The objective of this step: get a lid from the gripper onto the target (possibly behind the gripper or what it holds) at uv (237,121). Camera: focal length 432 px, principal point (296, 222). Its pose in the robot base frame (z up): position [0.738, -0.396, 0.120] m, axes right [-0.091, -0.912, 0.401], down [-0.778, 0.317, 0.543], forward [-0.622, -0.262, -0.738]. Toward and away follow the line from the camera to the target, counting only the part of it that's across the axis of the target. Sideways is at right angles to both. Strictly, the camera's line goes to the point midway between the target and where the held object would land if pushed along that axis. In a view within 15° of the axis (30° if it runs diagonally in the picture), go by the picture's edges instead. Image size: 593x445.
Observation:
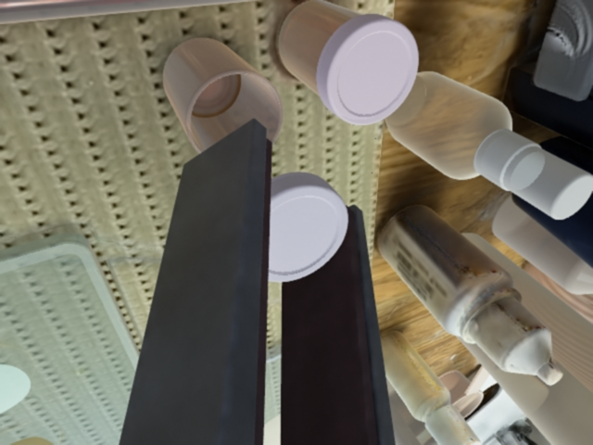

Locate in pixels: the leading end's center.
(286, 222)
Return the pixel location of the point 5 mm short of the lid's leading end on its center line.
(296, 235)
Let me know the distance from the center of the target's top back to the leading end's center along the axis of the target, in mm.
16.9 mm
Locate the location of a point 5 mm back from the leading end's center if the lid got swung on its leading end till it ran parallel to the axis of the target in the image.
(296, 235)
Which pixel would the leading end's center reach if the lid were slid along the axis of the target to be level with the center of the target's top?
(259, 183)
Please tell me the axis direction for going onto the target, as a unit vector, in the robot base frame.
[0.00, 0.00, -1.00]
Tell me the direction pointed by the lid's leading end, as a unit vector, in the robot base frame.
[0.00, 0.01, -1.00]
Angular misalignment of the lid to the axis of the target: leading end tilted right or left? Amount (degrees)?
Left, 1°
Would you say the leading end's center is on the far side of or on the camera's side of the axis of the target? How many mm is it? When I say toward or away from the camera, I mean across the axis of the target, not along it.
Far side, 16.3 mm
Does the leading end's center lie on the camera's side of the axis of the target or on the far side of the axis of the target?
Far side
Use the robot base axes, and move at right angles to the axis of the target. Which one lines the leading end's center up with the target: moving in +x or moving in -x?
+x
